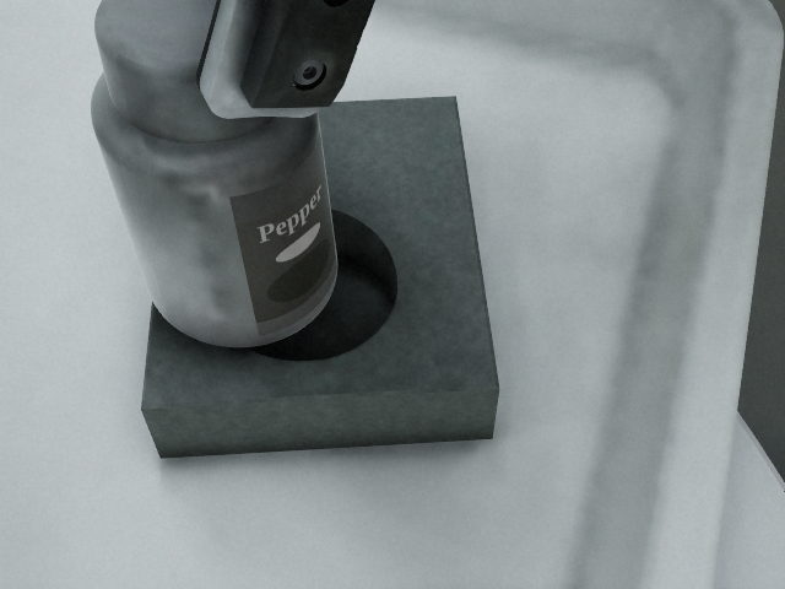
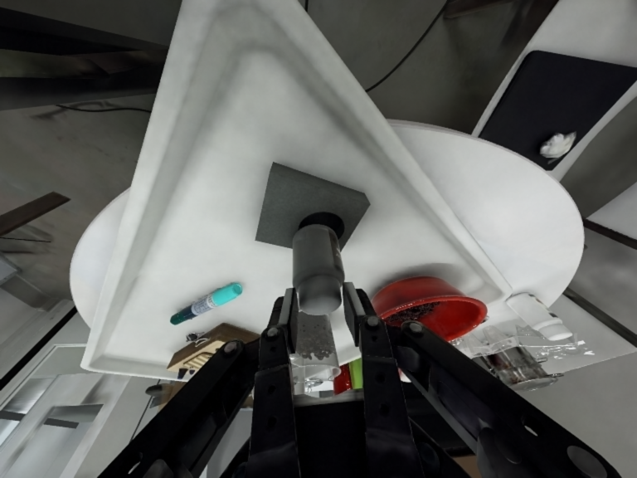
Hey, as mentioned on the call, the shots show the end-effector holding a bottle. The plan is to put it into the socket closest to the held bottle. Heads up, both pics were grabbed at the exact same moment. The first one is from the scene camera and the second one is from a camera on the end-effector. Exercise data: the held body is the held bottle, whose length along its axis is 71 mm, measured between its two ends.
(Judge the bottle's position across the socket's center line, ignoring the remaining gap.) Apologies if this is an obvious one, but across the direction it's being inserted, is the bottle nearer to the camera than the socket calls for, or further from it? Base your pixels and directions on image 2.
further
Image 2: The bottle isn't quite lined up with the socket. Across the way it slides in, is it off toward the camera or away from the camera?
away
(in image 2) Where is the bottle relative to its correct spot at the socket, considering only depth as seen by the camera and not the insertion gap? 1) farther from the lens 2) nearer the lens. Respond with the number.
1
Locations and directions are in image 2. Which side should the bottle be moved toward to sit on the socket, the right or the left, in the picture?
right
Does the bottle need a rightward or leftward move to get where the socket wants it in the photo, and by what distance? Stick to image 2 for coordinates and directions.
Rightward, 7.3 mm
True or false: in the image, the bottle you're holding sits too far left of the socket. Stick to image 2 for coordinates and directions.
True
